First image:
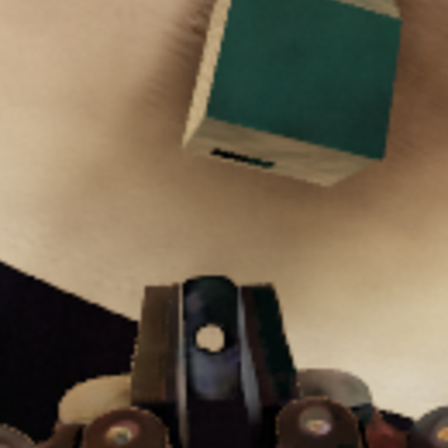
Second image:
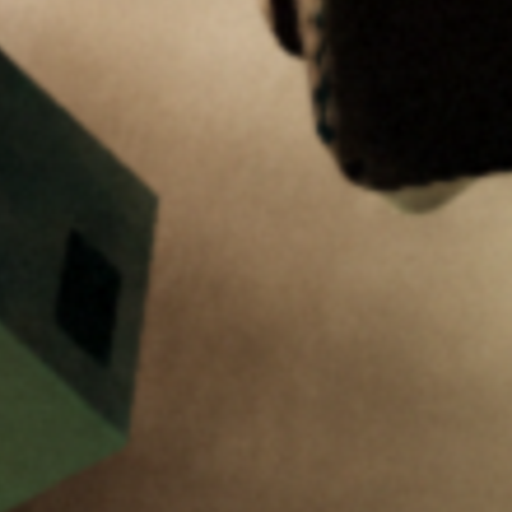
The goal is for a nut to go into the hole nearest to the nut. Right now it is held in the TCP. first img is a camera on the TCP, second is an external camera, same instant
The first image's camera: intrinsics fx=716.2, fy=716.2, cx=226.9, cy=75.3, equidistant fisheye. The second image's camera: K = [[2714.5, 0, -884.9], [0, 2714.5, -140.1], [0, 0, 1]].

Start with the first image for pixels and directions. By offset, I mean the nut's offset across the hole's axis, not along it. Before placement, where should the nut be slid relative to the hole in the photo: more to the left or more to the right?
It should be slid more to the right.
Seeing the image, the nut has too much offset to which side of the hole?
The left
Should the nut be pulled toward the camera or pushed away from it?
pulled
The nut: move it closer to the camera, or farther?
Closer
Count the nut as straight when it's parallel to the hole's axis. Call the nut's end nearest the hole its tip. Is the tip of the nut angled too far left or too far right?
Too far left
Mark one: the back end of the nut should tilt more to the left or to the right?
left
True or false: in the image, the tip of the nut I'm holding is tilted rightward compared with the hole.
False
